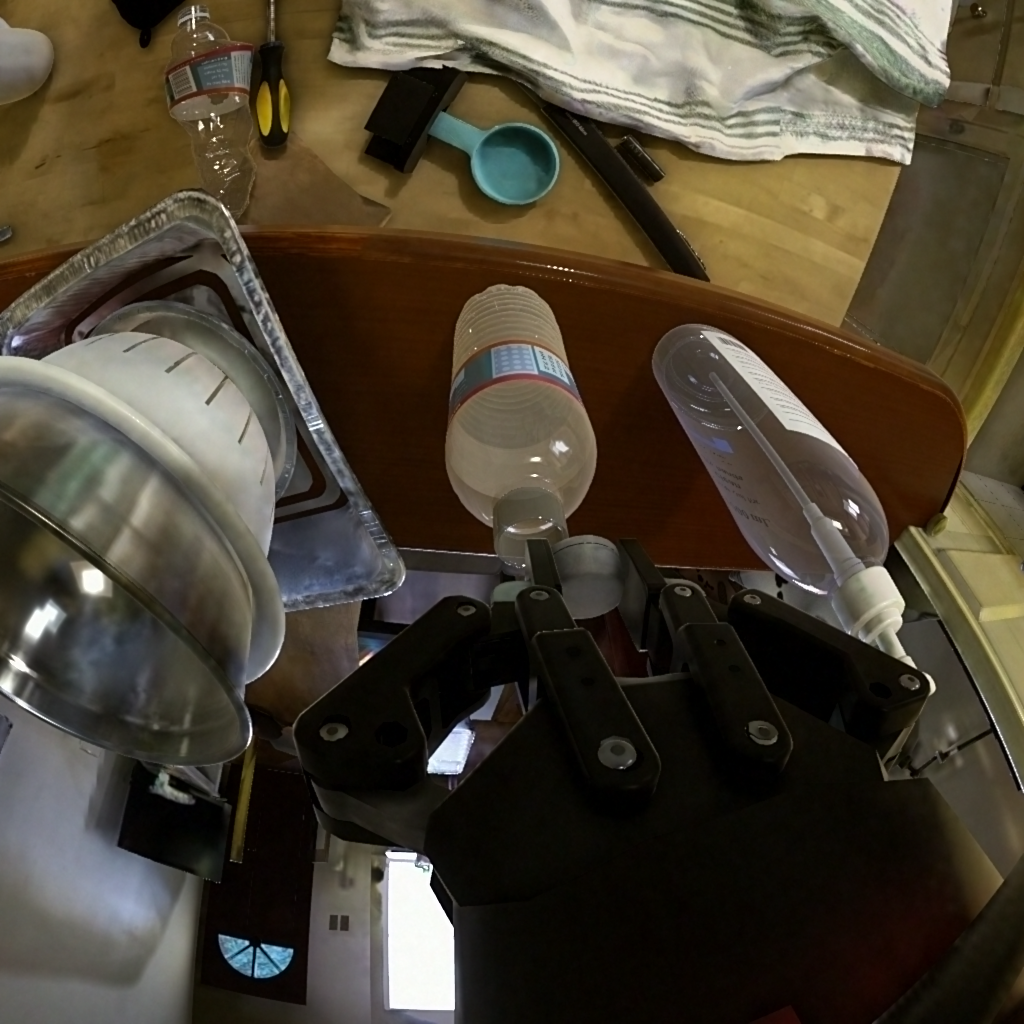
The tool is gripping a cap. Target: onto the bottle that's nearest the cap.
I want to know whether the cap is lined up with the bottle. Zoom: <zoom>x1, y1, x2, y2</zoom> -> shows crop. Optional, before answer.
<zoom>420, 400, 690, 670</zoom>
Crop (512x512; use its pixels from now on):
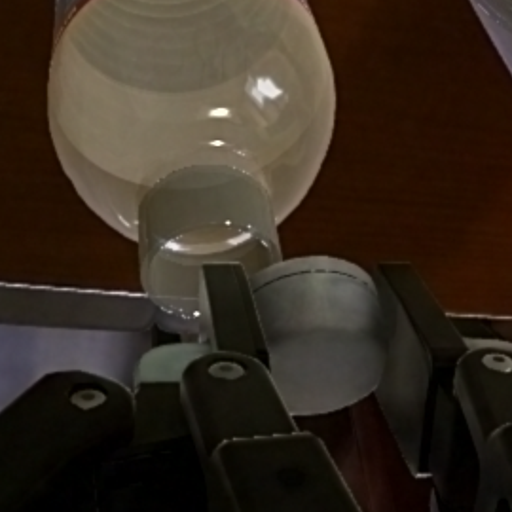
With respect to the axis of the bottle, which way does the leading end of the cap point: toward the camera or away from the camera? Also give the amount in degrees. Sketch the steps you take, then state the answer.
If it were straight, the cap would be seen about 49° from end-on
It's seen about 50° from end-on
Its rear end leans 50 - 49 = 1° away from the camera, so its leading end points toward the camera
So: 1° toward
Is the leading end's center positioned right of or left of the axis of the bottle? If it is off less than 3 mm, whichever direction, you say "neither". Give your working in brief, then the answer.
Leading end at [303, 306], bottle at [211, 273]
Gap along the axis ≈ 8.5 mm
Pushed straight on, it lands at [296, 272]
Its miss has a component of 83.9 px right
Scale that way ≈ 5.48 px/mm
Offset = 83.9 / 5.48 = 15.3 mm
So: right
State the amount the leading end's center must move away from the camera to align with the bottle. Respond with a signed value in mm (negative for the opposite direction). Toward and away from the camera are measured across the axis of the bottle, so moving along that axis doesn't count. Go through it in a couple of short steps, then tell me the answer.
Leading end at [303, 306], bottle at [211, 273]
Gap along the axis ≈ 8.5 mm
Pushed straight on, it lands at [296, 272]
Its miss has a component of 12.1 px away from the camera
Scale that way ≈ 3.75 px/mm
Offset = 12.1 / 3.75 = 3.2 mm
So: -3.2
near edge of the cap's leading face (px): [297, 255]
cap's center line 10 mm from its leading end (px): [311, 350]
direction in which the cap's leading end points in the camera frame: [-0.06, -0.68, 0.73]
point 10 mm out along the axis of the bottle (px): [216, 314]
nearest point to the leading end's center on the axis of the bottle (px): [215, 308]
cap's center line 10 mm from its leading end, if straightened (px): [312, 349]
